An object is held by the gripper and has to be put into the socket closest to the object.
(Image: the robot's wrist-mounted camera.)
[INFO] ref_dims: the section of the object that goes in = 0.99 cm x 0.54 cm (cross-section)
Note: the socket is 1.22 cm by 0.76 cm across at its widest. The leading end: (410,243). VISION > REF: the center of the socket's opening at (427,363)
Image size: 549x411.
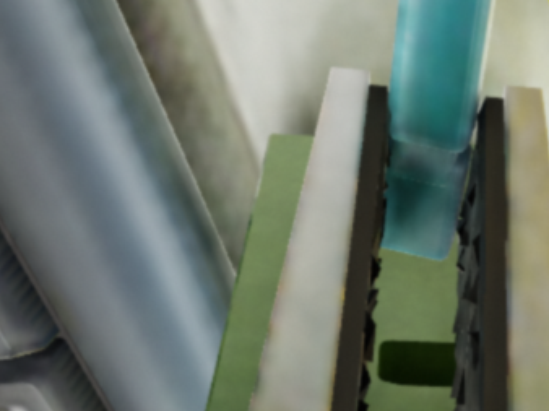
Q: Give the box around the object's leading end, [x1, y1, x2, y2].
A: [364, 221, 455, 266]
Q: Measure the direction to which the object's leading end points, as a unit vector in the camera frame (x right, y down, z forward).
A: [-0.16, 0.82, 0.55]
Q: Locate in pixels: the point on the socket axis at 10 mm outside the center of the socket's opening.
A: (431,303)
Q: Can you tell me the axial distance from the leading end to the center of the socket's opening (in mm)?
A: 19.2 mm
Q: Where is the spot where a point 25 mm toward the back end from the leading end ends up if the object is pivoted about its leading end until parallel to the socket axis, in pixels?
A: (420,55)
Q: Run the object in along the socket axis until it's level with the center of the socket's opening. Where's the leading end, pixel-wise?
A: (403,363)
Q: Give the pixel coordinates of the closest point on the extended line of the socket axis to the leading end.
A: (435,244)
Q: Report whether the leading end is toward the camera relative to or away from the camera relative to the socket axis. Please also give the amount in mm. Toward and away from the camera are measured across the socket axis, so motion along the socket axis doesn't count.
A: toward, 0.1 mm
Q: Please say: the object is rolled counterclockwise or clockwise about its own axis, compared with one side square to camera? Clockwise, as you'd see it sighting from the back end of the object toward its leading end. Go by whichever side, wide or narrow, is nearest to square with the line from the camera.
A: clockwise
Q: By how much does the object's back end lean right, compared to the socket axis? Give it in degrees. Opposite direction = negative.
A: +4
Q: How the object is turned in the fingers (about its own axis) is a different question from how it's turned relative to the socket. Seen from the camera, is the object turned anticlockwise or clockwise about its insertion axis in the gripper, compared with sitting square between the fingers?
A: Clockwise
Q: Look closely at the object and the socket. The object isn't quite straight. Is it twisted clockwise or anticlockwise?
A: clockwise
